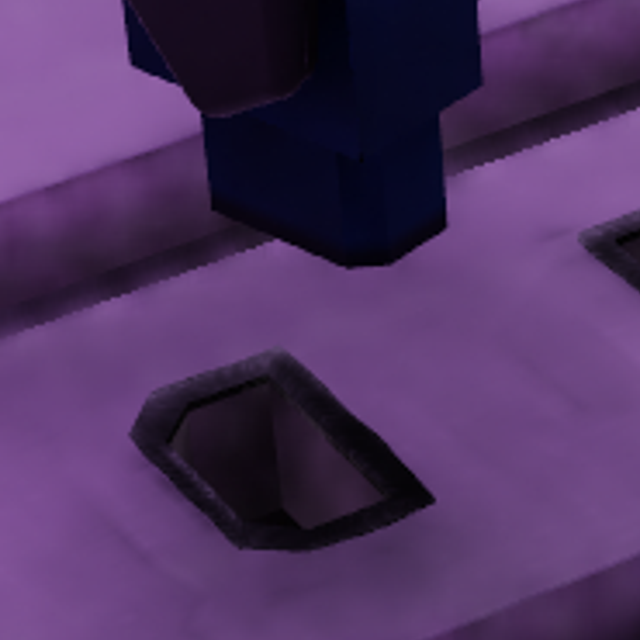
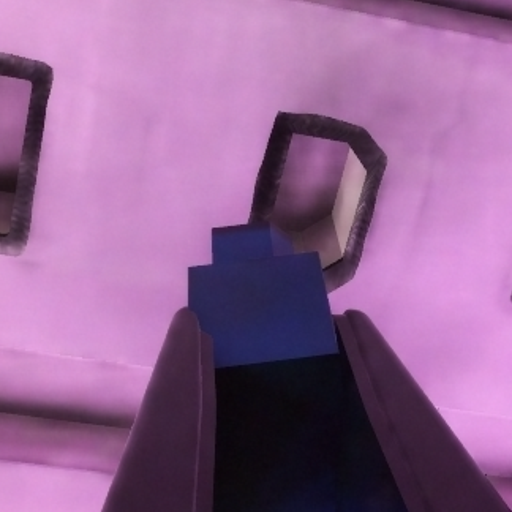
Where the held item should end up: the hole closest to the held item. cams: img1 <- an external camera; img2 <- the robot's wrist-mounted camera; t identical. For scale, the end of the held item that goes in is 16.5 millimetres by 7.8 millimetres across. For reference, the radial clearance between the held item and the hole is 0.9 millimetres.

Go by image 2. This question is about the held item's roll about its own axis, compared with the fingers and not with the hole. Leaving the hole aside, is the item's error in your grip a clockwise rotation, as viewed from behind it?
No

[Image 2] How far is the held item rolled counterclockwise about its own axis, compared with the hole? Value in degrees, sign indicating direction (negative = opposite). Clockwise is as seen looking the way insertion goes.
+18

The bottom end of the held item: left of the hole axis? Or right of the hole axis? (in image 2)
Left

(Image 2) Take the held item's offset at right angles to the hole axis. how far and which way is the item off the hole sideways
7.5 mm left
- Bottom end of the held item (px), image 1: (318, 214)
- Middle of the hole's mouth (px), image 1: (266, 457)
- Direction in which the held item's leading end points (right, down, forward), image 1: [0.06, 0.80, 0.60]
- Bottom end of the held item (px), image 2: (258, 293)
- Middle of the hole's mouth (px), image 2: (315, 211)
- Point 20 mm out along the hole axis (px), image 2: (337, 306)
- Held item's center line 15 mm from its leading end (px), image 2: (267, 383)
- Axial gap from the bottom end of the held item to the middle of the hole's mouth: 15.6 mm
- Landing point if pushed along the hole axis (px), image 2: (250, 221)
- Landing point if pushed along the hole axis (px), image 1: (338, 405)

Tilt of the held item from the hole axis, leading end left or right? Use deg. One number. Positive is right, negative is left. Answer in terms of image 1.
0
